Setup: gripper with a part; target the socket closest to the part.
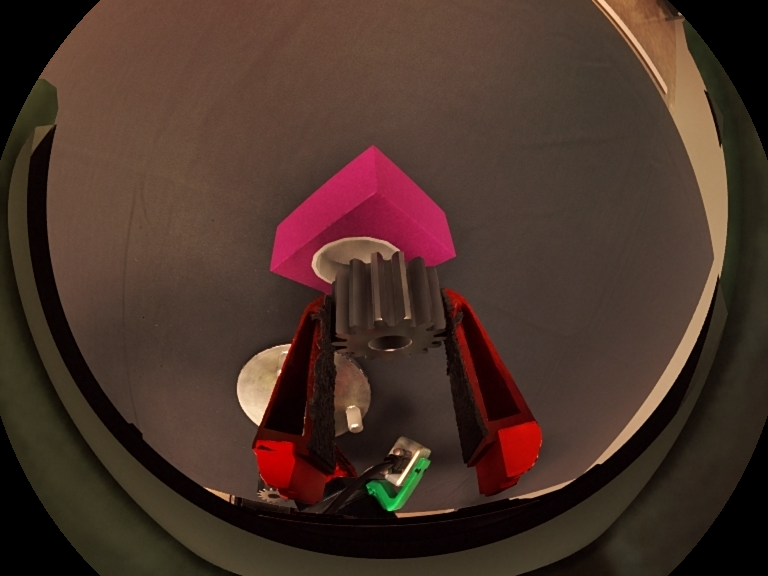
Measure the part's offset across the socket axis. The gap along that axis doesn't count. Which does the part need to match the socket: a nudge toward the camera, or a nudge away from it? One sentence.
It needs a nudge away from the camera.
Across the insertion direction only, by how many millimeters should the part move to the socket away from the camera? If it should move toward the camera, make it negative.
+29.5 mm
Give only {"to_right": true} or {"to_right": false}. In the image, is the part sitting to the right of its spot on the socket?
{"to_right": true}
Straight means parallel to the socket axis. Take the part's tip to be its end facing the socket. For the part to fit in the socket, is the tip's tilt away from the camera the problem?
Yes
